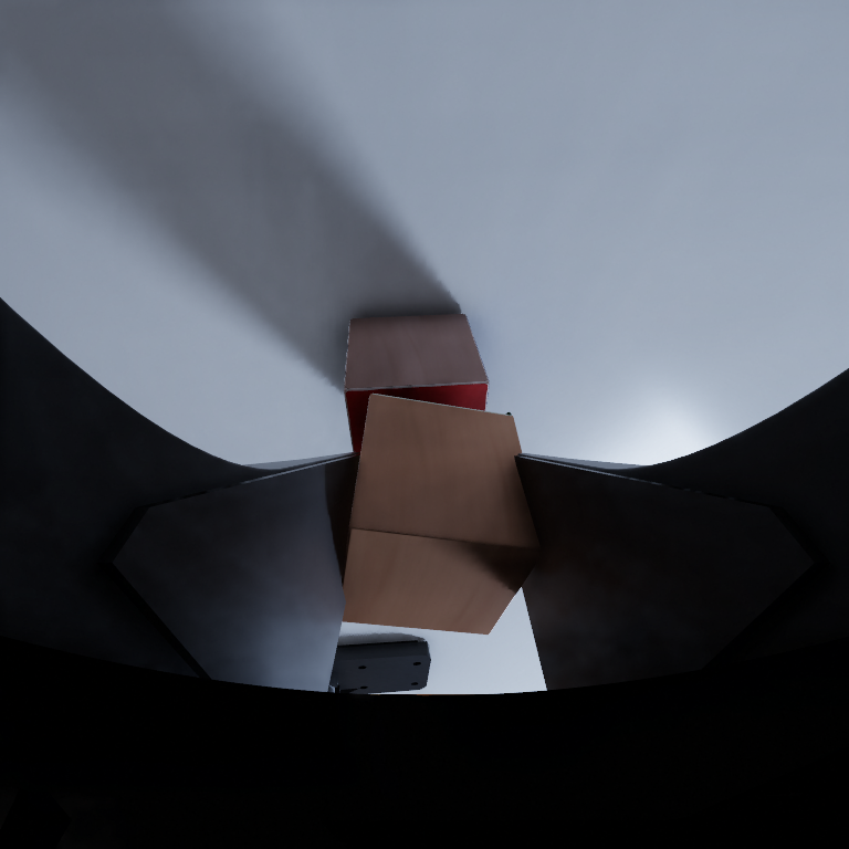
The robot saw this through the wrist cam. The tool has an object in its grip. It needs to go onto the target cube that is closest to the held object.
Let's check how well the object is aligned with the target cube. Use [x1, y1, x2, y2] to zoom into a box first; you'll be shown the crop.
[280, 350, 610, 680]
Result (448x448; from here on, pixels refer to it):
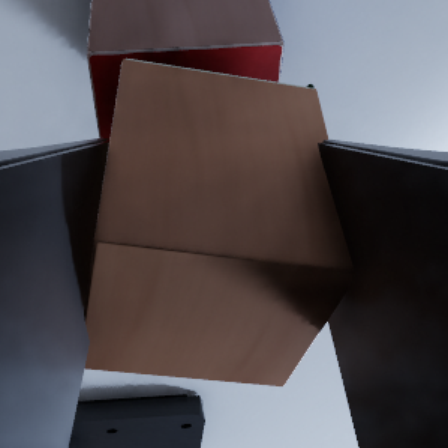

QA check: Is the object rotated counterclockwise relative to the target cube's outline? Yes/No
No

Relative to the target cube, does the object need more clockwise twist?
No.

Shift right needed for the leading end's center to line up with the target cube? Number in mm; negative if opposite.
-2.7

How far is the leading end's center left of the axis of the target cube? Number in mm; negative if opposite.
-2.7

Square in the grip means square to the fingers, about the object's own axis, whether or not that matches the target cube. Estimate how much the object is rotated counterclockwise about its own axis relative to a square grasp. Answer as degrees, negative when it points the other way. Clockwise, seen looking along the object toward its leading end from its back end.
-11

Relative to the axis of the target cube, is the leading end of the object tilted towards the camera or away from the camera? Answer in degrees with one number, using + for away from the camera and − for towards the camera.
1

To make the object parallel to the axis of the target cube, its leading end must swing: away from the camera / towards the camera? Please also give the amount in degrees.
1 deg towards

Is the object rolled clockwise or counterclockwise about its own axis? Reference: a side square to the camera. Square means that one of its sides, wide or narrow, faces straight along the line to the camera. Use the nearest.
clockwise
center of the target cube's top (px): (187, 121)
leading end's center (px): (202, 139)
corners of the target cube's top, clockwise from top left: (84, 52), (285, 41), (270, 176), (105, 187)
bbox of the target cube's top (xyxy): [84, 41, 285, 187]
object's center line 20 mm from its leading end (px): (203, 213)
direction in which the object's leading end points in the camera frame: [0.00, -0.65, 0.76]
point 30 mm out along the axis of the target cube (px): (200, 232)
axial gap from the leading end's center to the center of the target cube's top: 6.3 mm
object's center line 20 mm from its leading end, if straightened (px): (212, 213)
